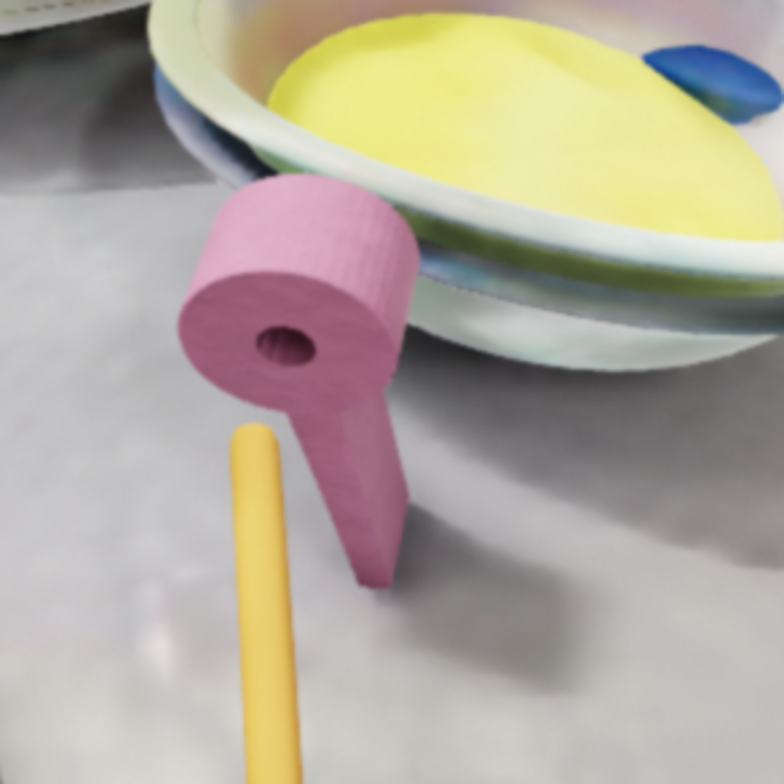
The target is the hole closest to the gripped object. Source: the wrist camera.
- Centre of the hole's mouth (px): [285, 346]
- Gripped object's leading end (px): [253, 433]
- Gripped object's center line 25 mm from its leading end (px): [263, 591]
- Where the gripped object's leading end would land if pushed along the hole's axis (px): [286, 320]
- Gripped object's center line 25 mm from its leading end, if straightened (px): [213, 575]

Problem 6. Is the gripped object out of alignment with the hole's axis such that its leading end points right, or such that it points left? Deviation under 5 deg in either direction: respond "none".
Left

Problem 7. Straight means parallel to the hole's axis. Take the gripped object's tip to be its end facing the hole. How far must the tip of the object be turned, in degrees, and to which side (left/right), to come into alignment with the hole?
16 degrees, right

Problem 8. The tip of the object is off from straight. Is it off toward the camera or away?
toward

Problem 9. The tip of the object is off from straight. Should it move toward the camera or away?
away

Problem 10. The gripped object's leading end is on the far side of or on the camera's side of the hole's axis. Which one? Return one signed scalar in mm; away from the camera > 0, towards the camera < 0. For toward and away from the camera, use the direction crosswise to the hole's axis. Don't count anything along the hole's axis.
-6
